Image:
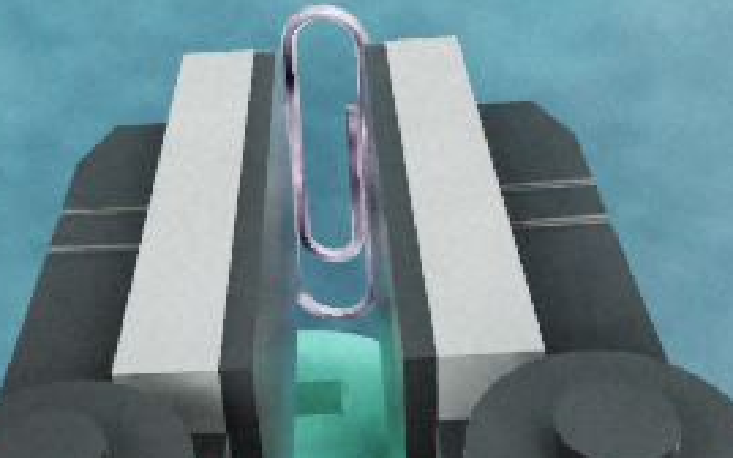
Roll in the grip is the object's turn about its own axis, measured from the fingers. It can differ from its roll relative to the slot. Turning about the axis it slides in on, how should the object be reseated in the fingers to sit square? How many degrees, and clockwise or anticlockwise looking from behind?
12 degrees anticlockwise

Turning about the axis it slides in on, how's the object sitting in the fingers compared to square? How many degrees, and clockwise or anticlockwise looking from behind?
12 degrees clockwise

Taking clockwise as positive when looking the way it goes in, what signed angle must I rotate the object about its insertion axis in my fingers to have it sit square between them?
-12°

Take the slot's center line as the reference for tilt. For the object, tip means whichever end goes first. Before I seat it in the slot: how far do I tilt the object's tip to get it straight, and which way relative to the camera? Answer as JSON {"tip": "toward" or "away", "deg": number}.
{"tip": "toward", "deg": 13}

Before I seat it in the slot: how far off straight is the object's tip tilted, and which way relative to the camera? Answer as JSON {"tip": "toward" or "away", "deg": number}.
{"tip": "away", "deg": 13}

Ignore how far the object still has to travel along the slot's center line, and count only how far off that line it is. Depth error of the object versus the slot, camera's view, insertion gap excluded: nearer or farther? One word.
farther

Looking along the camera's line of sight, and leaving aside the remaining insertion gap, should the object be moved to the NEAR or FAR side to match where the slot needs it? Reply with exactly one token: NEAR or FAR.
NEAR

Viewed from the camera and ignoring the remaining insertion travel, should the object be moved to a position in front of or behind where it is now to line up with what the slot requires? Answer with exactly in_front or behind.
in_front

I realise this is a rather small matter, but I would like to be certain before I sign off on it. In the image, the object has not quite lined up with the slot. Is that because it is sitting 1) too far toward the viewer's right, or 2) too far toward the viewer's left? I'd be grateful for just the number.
1

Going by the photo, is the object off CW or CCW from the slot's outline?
It's off 13° CW.
